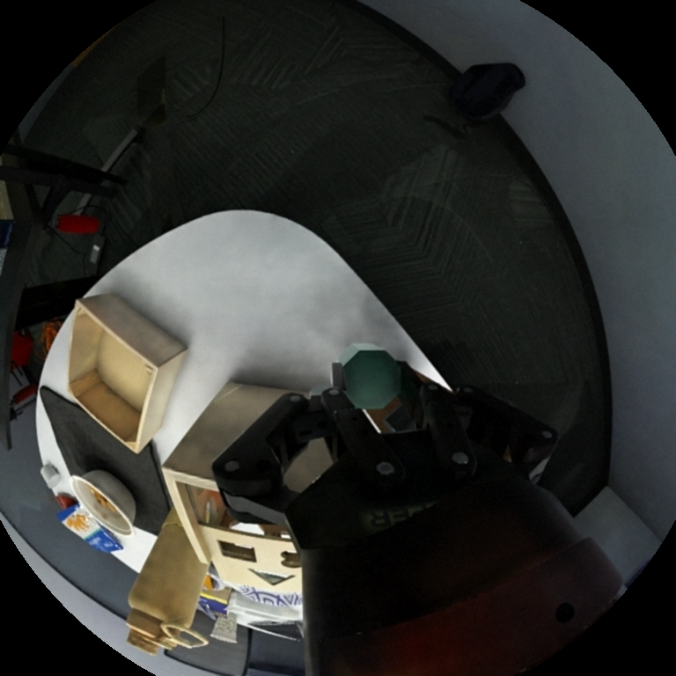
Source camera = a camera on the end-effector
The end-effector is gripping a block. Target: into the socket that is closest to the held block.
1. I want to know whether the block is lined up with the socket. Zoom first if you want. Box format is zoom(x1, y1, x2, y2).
zoom(340, 330, 510, 500)
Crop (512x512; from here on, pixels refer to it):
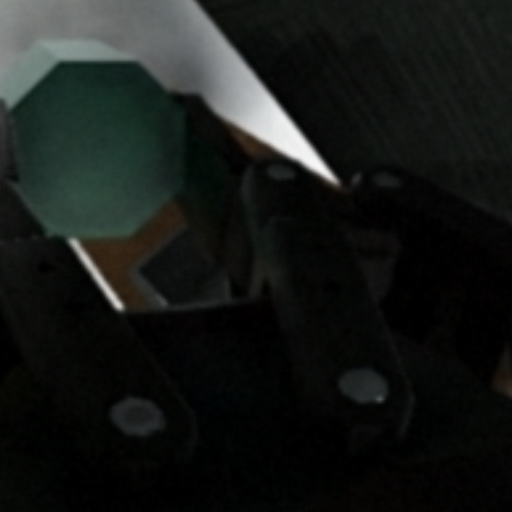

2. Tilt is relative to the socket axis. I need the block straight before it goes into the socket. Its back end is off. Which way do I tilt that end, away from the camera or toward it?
Toward the camera.

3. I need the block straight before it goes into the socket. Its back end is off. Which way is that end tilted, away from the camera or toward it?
Away from the camera.

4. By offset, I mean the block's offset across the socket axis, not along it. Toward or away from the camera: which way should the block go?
Toward the camera

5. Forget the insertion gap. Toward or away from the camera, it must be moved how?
Toward the camera

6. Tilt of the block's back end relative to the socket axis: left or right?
Left

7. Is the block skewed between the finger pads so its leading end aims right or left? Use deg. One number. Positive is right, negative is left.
44

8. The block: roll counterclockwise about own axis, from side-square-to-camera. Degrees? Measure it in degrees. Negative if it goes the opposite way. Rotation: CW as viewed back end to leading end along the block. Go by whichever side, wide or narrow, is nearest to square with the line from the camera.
-2
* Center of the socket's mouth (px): (229, 252)
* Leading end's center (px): (137, 185)
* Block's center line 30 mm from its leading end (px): (48, 95)
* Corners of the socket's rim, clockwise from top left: (136, 269), (250, 171), (336, 229), (201, 349)
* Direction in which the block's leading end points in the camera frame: [0.69, 0.71, 0.11]
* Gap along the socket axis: 25 mm
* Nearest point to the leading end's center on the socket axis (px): (174, 180)
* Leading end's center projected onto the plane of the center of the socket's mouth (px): (191, 254)
